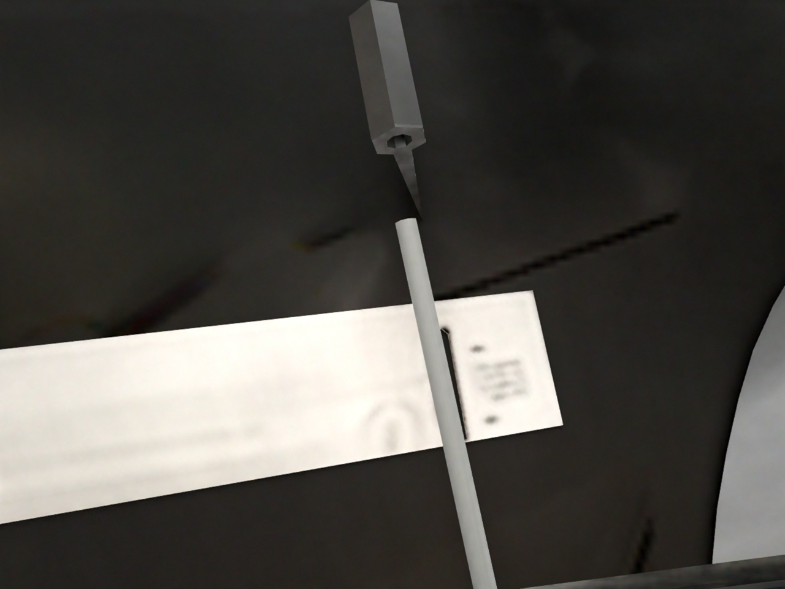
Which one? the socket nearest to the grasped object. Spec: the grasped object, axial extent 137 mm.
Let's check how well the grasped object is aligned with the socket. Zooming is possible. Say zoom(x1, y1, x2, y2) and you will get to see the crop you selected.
zoom(190, 60, 520, 390)
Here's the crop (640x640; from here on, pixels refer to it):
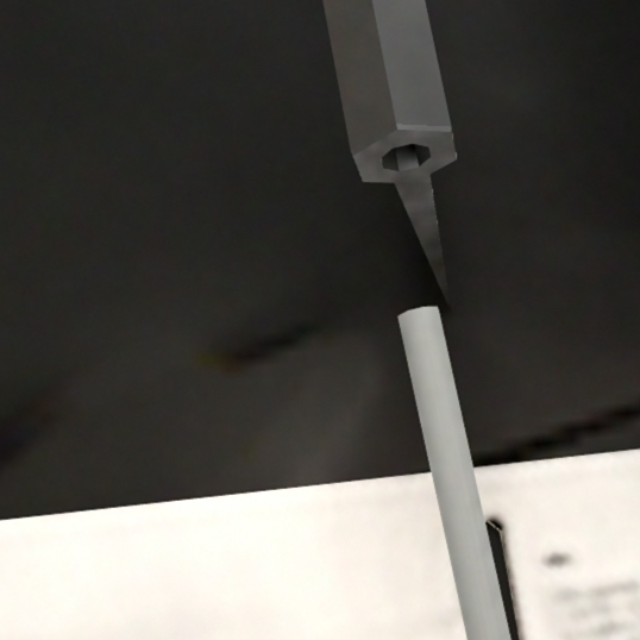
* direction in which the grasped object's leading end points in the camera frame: [-0.20, -0.97, 0.11]

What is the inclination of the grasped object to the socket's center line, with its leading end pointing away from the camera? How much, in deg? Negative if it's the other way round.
-6

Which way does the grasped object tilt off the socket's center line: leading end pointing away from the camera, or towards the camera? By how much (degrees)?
6 deg towards

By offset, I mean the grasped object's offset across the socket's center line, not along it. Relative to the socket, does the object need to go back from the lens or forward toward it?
Back from the lens, 9.5 mm.

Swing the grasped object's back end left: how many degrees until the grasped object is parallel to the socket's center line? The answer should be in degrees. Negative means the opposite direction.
1
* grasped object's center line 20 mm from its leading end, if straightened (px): (453, 497)
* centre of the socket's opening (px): (405, 157)
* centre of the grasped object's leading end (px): (418, 313)
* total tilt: 6 deg
